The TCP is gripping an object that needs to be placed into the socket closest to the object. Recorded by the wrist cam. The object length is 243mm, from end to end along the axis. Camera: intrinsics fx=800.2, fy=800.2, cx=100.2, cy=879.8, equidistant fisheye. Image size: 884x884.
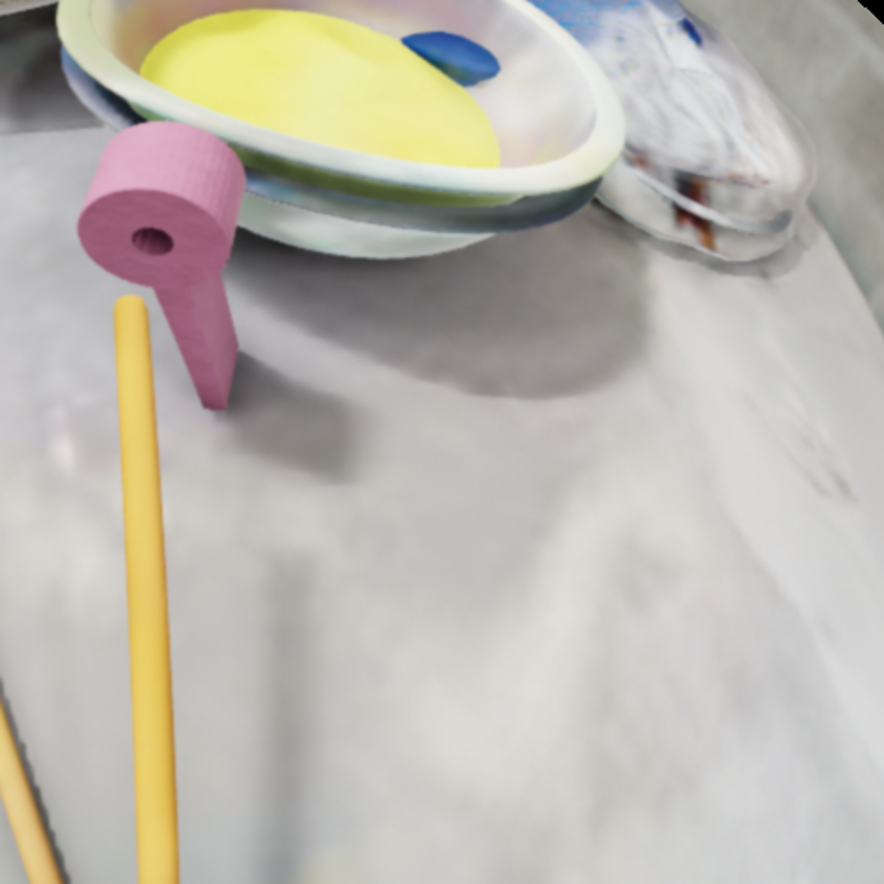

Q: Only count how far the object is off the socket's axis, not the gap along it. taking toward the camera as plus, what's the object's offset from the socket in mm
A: +5.8 mm

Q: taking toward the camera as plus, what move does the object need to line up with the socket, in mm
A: -5.8 mm

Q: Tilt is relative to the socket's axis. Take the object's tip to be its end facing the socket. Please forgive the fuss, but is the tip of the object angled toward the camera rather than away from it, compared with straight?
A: Yes

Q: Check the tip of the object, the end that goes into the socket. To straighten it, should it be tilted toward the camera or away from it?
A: Away from it

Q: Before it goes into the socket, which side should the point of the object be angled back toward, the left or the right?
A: It should be angled back toward the right.

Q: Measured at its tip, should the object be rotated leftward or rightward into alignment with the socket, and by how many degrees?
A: Rightward, 15.5°
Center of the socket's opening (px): (152, 241)
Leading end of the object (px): (129, 301)
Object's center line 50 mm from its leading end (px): (144, 538)
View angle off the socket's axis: 46.0°
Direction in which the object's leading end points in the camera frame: [-0.04, -0.99, -0.16]
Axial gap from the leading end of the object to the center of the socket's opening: 23.9 mm
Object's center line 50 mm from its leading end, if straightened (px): (70, 519)
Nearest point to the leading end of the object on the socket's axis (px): (130, 319)
